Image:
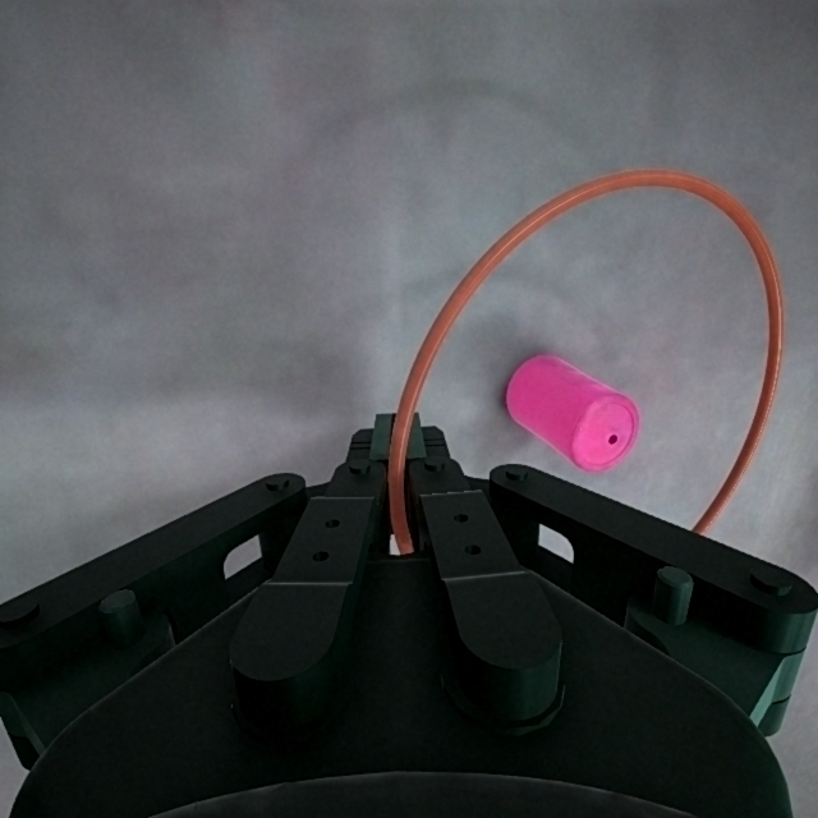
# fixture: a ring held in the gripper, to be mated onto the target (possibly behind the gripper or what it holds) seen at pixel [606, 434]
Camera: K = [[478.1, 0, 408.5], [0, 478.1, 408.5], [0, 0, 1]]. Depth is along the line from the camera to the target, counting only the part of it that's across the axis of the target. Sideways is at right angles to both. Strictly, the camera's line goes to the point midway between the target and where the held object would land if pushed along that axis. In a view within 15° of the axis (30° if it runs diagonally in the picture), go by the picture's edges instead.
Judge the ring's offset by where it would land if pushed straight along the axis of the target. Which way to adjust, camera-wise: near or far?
Far.
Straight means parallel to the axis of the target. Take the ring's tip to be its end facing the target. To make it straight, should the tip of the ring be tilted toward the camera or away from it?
The tip should be tilted 4.6° away from the camera.
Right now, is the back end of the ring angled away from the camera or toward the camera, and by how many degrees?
Away from the camera, 4.6 degrees
